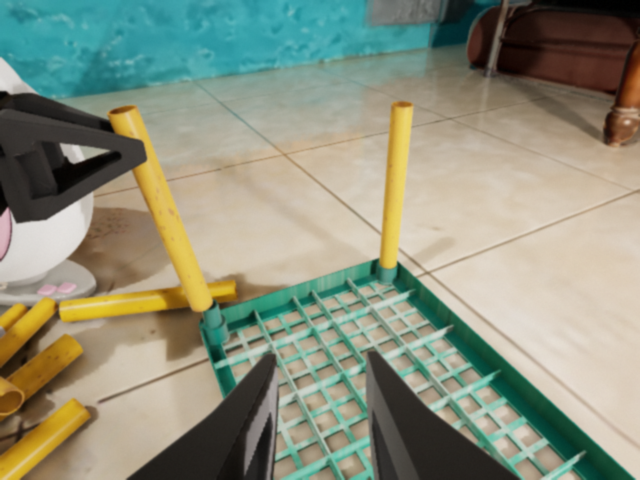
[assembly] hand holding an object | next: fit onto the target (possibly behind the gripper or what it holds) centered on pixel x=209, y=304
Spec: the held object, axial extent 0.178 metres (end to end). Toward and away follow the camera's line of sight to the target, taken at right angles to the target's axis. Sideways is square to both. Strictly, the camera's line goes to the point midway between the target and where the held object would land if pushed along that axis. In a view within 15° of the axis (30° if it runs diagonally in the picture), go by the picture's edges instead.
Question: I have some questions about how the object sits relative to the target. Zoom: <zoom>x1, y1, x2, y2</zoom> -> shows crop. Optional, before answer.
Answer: <zoom>150, 250, 250, 350</zoom>
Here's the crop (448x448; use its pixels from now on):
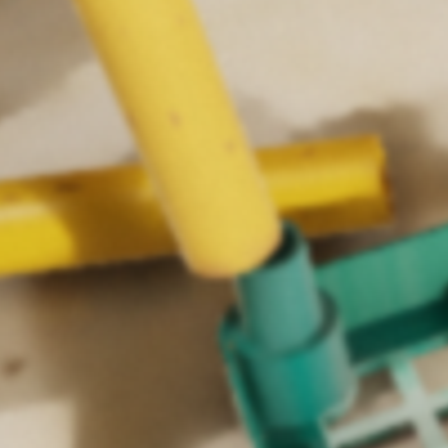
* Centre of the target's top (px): [266, 244]
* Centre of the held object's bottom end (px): [233, 243]
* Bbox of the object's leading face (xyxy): [185, 209, 281, 278]
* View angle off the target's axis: 49°
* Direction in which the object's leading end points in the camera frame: [0.14, 0.81, 0.57]
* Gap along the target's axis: 5.9 mm
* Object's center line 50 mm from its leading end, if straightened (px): [186, 44]
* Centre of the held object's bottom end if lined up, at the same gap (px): [261, 223]
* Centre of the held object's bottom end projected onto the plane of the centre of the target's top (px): [238, 264]
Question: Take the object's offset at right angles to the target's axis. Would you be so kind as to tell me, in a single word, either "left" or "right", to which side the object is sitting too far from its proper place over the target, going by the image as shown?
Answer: left
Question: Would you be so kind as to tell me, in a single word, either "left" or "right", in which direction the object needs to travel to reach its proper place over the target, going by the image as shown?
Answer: right
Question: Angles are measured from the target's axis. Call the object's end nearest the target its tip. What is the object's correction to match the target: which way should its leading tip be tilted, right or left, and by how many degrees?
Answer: Left, 7 degrees
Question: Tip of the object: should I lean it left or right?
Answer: Left.
